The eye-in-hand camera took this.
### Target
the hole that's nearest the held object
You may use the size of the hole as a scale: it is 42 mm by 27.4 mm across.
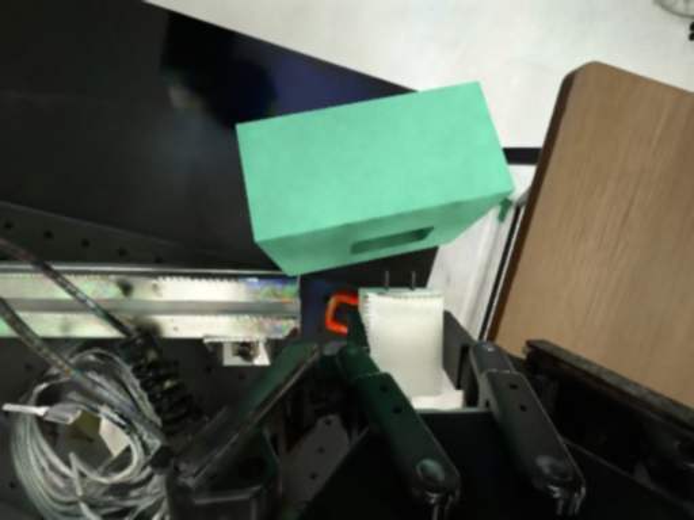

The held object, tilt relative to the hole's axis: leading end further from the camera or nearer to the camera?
nearer

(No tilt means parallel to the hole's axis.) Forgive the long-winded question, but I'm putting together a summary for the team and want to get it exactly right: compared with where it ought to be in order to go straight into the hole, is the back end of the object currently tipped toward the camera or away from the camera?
Away

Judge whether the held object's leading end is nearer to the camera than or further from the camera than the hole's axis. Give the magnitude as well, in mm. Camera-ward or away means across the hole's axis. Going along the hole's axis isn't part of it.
Unclear from this view: somewhere between 11.0 mm nearer and 2.0 mm further. I'd look again from closer, or from another side.

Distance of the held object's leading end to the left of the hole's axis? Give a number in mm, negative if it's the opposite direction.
-0.6

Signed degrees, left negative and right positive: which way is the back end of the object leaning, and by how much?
-14°

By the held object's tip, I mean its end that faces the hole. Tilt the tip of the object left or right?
Left

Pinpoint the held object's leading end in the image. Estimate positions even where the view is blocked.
[399, 271]

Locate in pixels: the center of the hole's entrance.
[390, 241]

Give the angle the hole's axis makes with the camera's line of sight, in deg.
77°

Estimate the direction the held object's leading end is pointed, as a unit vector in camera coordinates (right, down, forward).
[0.01, -1.00, 0.00]

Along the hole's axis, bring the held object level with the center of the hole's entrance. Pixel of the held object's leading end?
[391, 237]
